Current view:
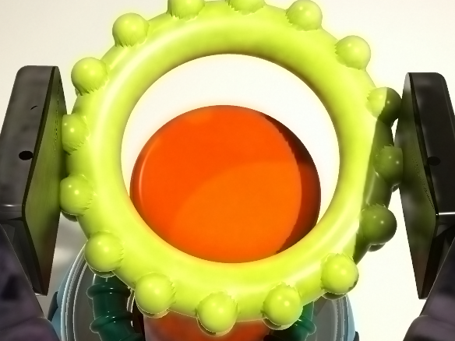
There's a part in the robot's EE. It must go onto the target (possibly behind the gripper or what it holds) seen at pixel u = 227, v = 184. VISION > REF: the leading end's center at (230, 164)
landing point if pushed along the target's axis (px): (227, 184)
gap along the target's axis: 10 mm
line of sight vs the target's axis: 24 degrees
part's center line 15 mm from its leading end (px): (232, 145)
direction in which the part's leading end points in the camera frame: [-0.05, 0.26, 0.97]
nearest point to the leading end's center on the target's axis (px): (230, 163)
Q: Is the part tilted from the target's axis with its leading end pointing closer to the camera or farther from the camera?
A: farther
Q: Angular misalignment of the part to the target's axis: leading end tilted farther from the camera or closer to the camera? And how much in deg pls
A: farther, 12 degrees
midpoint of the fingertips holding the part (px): (231, 83)
